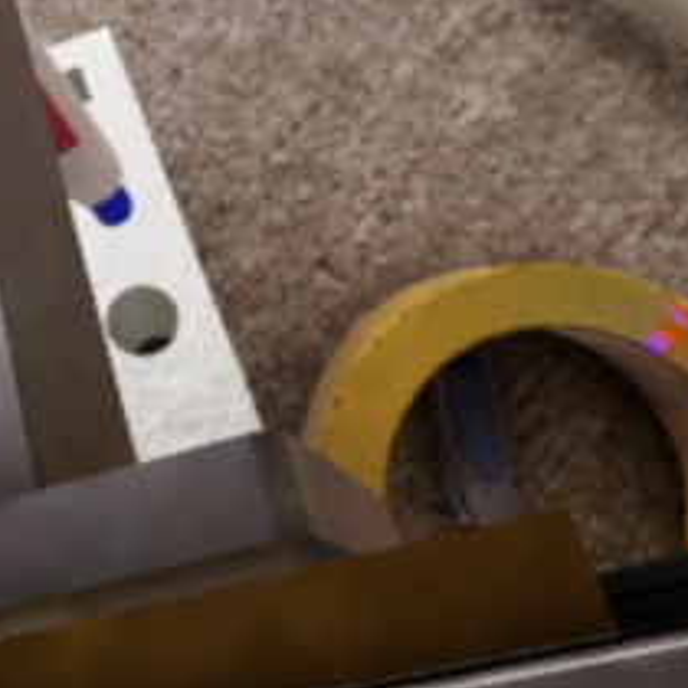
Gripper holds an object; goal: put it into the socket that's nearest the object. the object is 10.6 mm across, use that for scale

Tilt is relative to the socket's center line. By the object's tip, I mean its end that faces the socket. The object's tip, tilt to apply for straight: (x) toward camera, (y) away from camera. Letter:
y
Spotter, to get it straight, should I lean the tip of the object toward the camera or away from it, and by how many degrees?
Away from the camera, 16°
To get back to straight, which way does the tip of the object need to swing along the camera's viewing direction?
Away from the camera
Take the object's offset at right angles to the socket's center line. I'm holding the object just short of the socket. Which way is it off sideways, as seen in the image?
Right.
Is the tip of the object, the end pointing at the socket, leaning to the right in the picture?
Yes
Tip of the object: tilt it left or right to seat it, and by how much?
Left by 10°
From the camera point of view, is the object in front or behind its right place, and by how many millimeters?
Behind, 1.7 mm
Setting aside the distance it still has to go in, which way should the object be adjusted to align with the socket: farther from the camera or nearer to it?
Nearer
